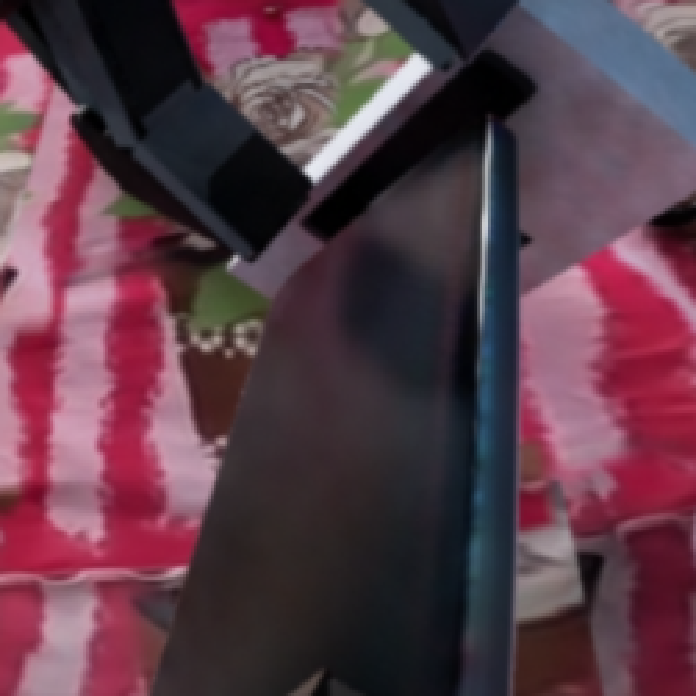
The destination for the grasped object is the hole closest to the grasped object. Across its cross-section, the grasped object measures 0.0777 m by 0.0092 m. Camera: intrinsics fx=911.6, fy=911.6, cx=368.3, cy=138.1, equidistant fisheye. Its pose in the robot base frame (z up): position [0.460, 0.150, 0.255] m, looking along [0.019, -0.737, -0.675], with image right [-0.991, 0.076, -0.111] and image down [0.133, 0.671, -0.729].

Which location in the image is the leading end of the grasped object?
(387, 210)

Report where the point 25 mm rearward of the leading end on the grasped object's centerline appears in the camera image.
(374, 278)

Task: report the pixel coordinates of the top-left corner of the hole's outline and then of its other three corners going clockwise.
(304, 220), (479, 55), (534, 97), (348, 250)

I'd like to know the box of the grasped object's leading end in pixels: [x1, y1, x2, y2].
[284, 110, 505, 294]

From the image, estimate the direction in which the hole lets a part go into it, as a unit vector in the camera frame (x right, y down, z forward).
[0.34, -0.67, 0.66]

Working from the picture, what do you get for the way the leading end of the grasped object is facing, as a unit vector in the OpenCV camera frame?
[0.13, -0.51, 0.85]

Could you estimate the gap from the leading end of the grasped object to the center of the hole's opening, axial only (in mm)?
12.5

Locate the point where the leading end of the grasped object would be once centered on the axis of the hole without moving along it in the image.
(387, 203)

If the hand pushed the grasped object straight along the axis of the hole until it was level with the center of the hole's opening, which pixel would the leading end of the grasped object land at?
(404, 173)

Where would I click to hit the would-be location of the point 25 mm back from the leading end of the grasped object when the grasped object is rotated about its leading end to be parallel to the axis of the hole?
(349, 292)

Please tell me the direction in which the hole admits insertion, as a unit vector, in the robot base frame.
[-0.42, -0.91, 0.00]

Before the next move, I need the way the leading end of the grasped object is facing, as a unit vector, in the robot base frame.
[-0.18, -0.96, -0.21]

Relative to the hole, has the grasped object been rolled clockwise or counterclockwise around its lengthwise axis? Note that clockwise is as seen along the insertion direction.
clockwise

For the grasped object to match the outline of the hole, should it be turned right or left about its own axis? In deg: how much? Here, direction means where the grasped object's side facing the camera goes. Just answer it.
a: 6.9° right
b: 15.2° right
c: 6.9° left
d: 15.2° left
c

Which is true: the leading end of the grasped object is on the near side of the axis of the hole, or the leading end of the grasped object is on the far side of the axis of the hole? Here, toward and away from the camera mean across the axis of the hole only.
far side

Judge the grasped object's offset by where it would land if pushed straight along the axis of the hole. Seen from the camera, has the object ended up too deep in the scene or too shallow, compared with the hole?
Too deep

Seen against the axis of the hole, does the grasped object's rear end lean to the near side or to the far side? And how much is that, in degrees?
16.7° to the near side

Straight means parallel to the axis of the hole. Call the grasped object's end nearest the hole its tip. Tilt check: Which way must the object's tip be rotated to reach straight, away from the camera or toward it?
The tip must be rotated 16.7° toward the camera.

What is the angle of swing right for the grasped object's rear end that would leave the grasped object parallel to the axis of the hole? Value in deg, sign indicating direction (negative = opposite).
-8.0

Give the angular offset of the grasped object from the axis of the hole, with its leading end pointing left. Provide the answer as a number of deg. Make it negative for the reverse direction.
8.0
